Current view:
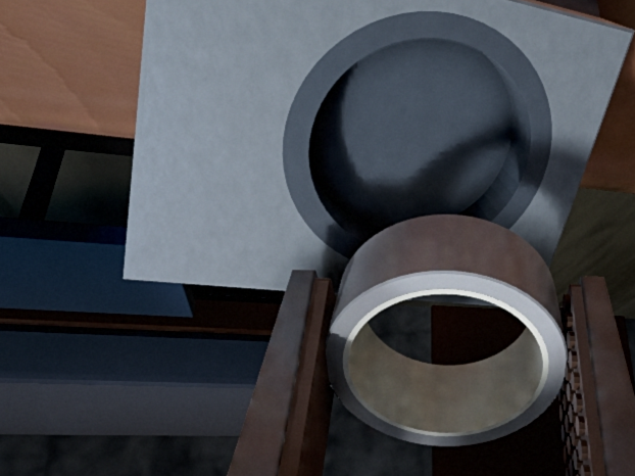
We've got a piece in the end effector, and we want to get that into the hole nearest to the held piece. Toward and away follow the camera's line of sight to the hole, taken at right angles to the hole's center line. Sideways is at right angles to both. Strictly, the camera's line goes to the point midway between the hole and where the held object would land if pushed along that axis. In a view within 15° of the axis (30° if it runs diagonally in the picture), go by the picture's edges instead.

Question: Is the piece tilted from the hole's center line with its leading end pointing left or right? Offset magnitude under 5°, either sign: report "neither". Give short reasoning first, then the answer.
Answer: Leading end at [447, 304]
10 mm back along its center line: [446, 337]
If it were straight, that would be at [461, 332]
The difference has a component of 15.2 px left
At about 5.05 px/mm, that's 15.2 / 5.05 = 3.0 mm
Its rear end leans asin(3.0 / 10) = 17° that way, so its leading end points right
So: Right
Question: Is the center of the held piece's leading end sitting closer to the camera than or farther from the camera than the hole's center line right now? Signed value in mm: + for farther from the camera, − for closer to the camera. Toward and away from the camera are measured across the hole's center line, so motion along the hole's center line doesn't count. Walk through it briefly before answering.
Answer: Leading end at [447, 304], hole at [424, 153]
Gap along the axis ≈ 11.1 mm
Pushed straight in, it lands at [434, 276]
Its miss has a component of 113.1 px farther from the camera
Scale that way ≈ 3.99 px/mm
Offset = 113.1 / 3.99 = 28.3 mm
So: +28.3
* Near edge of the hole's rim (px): [372, 51]
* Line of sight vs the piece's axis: 41°
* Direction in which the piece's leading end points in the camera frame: [0.01, -0.53, 0.85]
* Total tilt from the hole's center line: 18°
